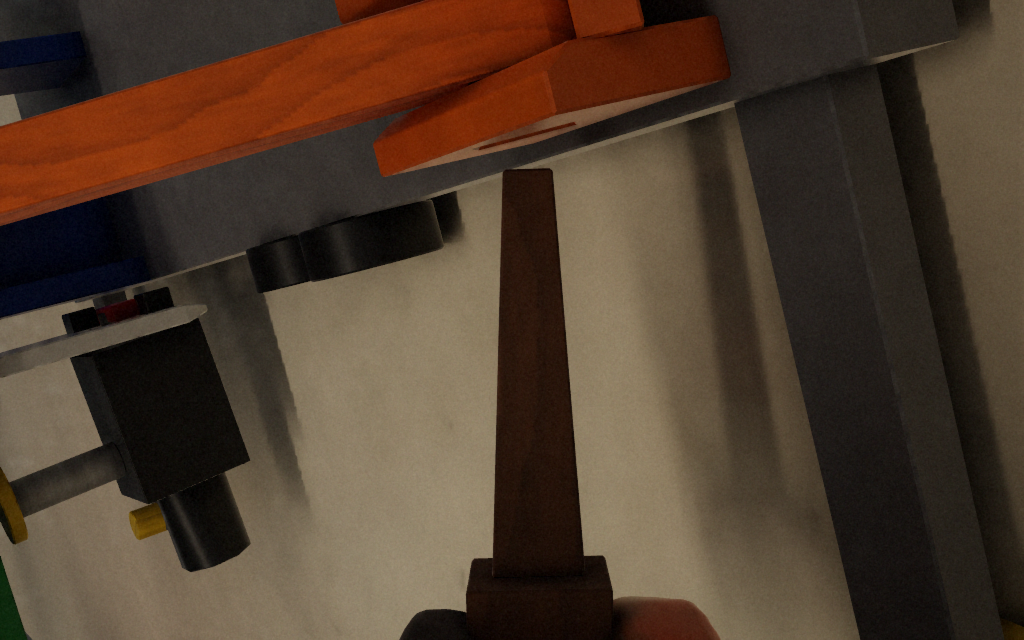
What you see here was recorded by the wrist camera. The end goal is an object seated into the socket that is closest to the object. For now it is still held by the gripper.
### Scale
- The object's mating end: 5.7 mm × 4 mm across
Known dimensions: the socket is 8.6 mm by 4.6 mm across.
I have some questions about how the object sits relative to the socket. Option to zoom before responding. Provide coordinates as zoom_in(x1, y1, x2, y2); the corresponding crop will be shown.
zoom_in(410, 0, 880, 470)
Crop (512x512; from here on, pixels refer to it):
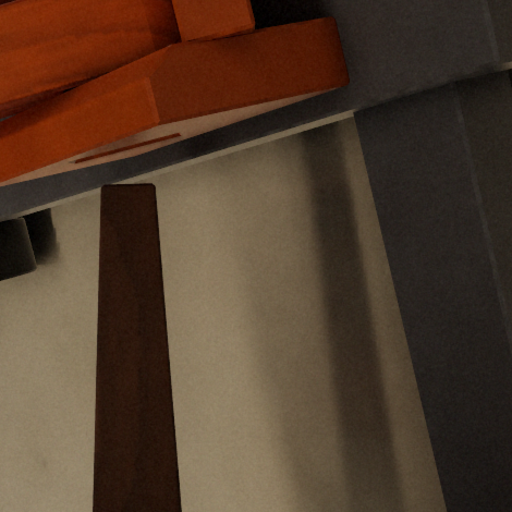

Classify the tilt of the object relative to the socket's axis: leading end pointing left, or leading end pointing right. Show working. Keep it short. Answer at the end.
Leading end at (128, 184)
20 mm back along its center line: (134, 407)
If it were straight, that would be at (186, 398)
The difference has a component of 52.7 px left
At about 11.02 px/mm, that's 52.7 / 11.02 = 4.8 mm
Its rear end leans asin(4.8 / 20) = 14° that way, so its leading end points right
=> Right

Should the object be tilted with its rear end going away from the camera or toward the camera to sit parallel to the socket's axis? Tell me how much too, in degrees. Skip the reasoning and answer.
2° away

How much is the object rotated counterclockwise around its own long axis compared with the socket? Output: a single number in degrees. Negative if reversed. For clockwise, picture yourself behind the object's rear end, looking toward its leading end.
-5

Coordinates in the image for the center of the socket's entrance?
(124, 147)

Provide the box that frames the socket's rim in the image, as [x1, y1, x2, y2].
[73, 132, 173, 161]

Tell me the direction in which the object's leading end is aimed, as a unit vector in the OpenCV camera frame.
[-0.03, -1.00, -0.07]

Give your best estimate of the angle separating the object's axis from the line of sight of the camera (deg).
87

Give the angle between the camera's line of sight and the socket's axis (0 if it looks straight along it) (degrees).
87

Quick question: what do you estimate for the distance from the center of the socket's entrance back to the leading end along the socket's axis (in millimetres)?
3.3

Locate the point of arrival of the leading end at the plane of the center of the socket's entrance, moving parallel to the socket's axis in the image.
(118, 149)

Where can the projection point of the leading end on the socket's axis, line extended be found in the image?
(133, 183)
